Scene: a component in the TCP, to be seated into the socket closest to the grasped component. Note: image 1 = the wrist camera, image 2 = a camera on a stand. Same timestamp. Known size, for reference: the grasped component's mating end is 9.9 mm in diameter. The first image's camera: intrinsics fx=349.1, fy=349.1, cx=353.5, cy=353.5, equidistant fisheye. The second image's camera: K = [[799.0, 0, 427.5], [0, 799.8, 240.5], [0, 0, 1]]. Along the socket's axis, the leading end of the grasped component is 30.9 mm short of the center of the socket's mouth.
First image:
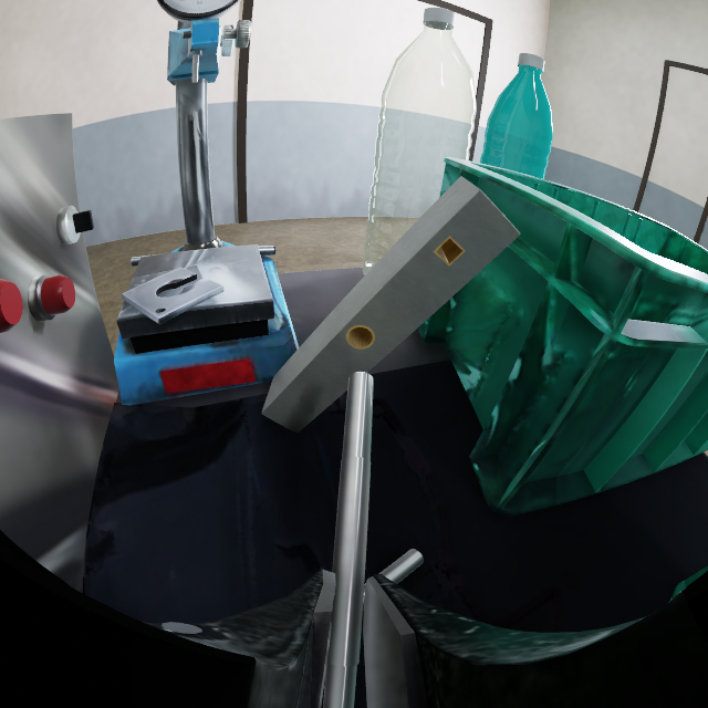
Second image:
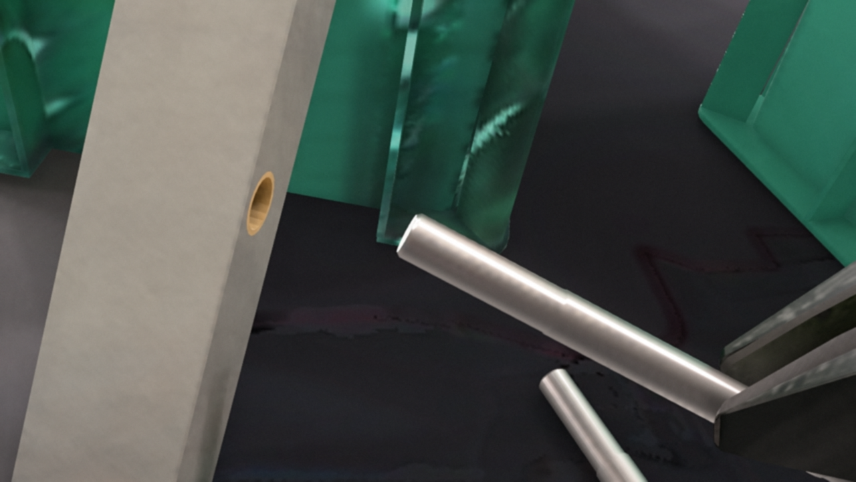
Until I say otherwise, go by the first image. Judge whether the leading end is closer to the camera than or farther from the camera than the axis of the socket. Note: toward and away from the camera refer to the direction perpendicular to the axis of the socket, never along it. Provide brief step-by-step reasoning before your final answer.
The first image: leading end at [361, 377], socket at [360, 337]
The second image: leading end at [406, 233], socket at [260, 203]
Let g be the gap along the axis, d the offset away from the first image's camera, and s the offset to the right in the first image
s ≈ 1.7 mm
In the first image it looks 15.7 mm out along the axis: 0.57 g + 0.82 d - 0.01 s = 15.7
In the second image it looks 29.4 mm out along the axis: 0.96 g + 0.21 d + 0.21 s = 29.4
Solving: g = 30.7 mm, d = -2.2 mm
=> Closer

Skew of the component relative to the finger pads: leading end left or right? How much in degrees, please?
Left, 1 deg

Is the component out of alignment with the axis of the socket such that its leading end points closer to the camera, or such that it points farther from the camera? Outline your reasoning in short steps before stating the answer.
If it were straight, the component would be seen about 41° from end-on
It's seen about 58° from end-on
Its back end leans 58 - 41 = 17° farther from the camera, so its leading end points closer to the camera
=> Closer

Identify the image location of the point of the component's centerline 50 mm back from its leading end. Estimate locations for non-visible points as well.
[353, 503]

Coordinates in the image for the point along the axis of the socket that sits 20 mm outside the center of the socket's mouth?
[358, 364]

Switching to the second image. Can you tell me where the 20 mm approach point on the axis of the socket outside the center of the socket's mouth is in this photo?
[352, 231]

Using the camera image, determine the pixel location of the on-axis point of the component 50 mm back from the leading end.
[615, 343]

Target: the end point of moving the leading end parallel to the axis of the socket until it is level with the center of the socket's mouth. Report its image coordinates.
[264, 190]

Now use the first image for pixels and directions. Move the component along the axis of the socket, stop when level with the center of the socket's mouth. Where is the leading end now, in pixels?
[364, 333]

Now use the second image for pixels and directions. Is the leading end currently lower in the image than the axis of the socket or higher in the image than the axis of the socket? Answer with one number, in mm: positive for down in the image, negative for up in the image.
-2.9

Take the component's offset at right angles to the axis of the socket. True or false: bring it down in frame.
True
